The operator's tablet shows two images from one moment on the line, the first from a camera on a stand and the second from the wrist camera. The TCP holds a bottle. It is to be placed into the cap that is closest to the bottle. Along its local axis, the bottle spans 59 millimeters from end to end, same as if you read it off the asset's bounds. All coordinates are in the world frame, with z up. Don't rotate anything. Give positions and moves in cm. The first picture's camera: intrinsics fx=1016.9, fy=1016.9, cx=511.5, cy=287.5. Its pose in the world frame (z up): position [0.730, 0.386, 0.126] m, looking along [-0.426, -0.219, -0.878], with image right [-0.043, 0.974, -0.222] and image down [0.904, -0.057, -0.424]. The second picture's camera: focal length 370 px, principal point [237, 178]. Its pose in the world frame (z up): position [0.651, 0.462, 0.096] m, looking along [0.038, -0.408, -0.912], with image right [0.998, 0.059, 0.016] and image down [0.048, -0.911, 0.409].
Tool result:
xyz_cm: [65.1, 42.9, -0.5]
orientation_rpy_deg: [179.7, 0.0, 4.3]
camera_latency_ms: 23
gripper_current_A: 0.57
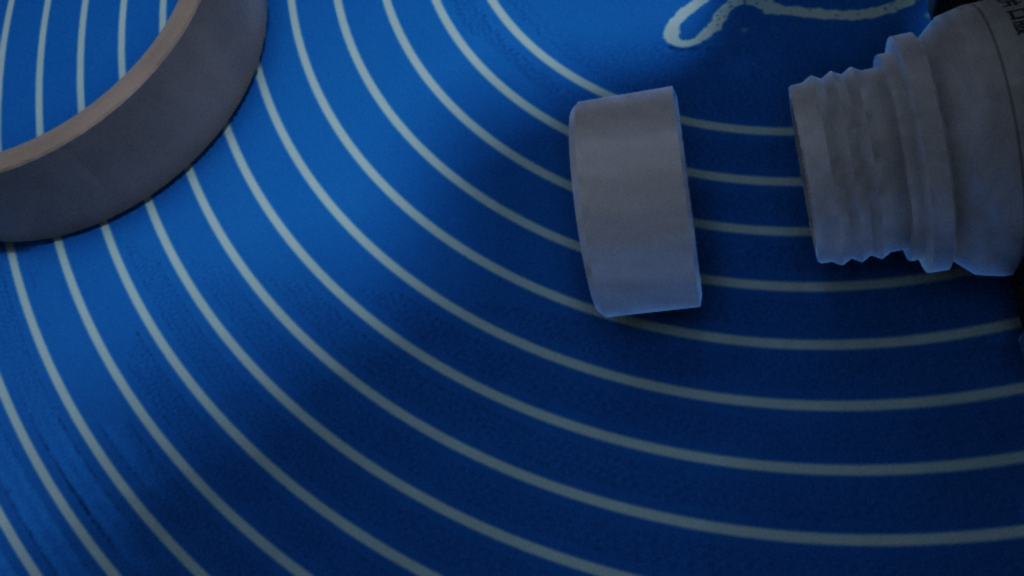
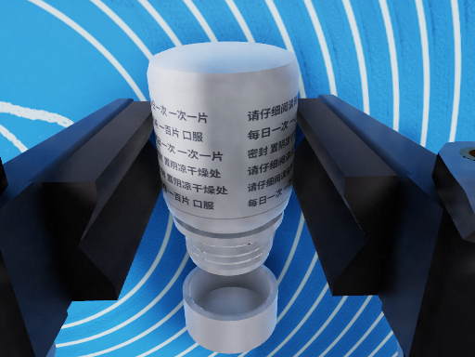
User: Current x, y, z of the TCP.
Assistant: [65.1, 42.9, -0.5]

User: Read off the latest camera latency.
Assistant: 23 ms
